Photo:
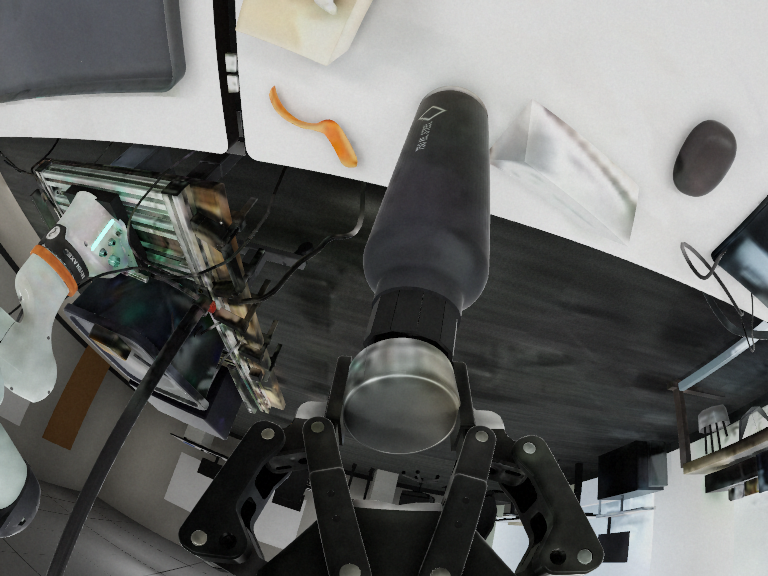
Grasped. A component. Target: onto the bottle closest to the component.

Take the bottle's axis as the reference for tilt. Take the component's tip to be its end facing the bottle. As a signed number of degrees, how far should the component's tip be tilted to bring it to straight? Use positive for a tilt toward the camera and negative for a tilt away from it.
+28°
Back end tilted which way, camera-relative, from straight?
Toward the camera.
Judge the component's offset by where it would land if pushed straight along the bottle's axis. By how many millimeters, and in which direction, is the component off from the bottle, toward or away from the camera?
2.2 mm away from the camera
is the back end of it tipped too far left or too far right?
right
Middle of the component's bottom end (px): (400, 382)
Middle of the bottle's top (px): (407, 354)
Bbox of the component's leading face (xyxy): [346, 337, 454, 420]
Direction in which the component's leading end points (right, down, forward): [0.02, -0.41, 0.91]
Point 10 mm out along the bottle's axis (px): (403, 373)
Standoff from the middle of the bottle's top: 14.0 mm
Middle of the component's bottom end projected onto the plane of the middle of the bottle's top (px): (406, 356)
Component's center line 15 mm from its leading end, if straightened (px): (393, 412)
